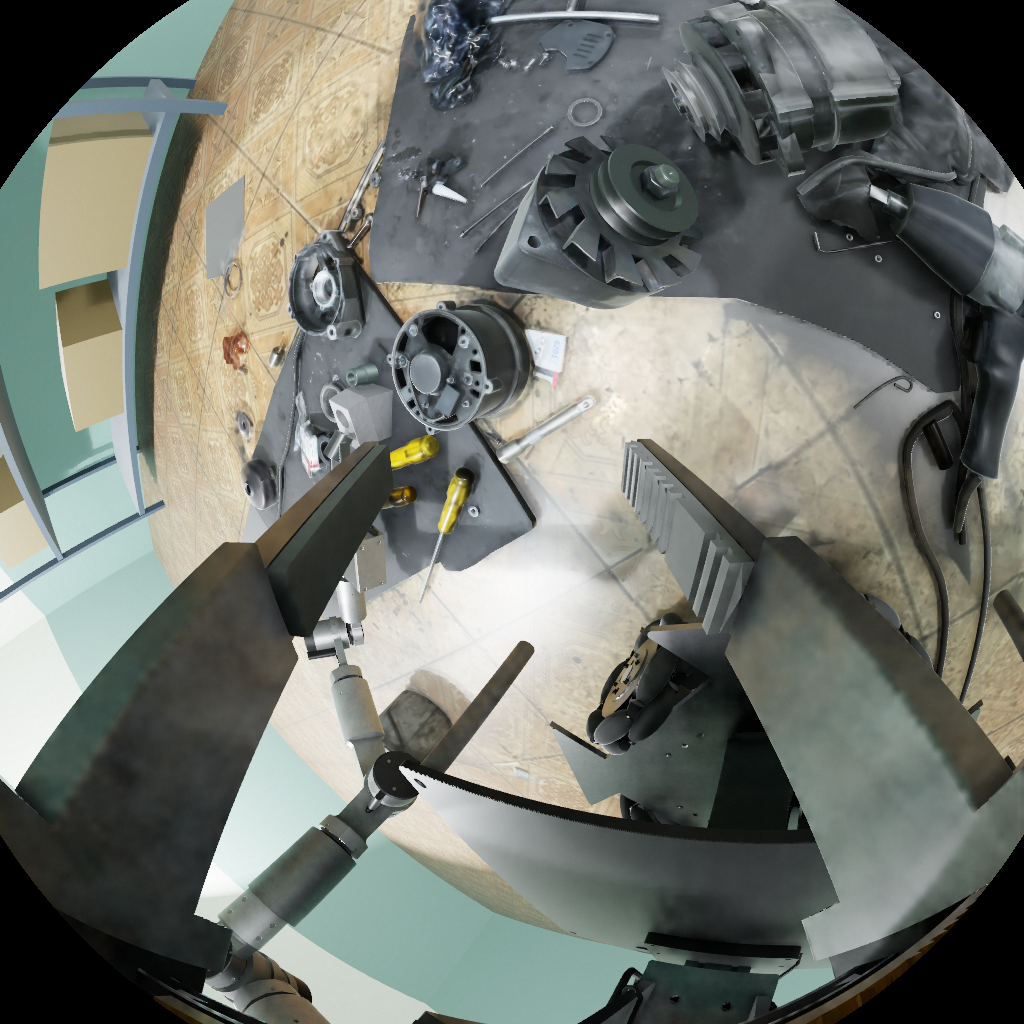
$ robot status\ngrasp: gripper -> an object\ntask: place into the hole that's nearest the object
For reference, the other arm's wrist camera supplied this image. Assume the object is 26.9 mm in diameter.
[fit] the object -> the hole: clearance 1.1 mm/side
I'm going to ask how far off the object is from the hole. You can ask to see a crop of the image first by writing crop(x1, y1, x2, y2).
crop(280, 400, 380, 500)
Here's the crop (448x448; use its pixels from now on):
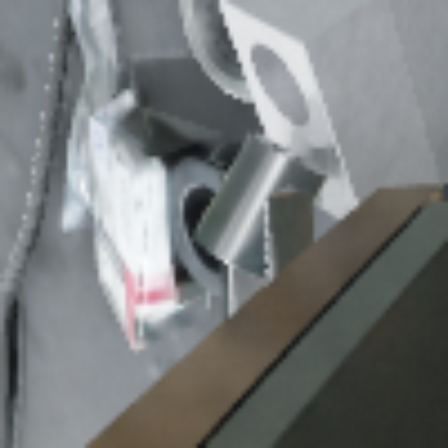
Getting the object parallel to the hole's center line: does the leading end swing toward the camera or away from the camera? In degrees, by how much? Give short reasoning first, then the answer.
If it were straight, the object would be seen about 71° from end-on
It's seen about 95° from end-on
Its rear end leans 95 - 71 = 24° away from the camera, so its leading end points toward the camera
So: Away, 24°
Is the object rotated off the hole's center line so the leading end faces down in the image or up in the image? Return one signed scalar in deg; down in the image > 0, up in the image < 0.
-27
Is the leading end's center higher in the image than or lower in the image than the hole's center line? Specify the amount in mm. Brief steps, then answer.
Leading end at [289, 154], hole at [279, 84]
Gap along the axis ≈ 9.7 mm
Pushed straight in, it lands at [315, 136]
Its miss has a component of 62.9 px down in the image
Scale that way ≈ 3.34 px/mm
Offset = 62.9 / 3.34 = 18.8 mm
So: Lower, 18.8 mm
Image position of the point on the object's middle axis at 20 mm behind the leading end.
[256, 213]
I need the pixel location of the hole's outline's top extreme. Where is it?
[253, 43]
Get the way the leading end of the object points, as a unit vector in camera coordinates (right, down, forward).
[0.52, -0.85, -0.04]
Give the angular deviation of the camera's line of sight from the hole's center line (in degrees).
70°
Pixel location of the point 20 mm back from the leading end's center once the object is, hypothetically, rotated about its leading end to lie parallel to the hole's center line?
[236, 191]
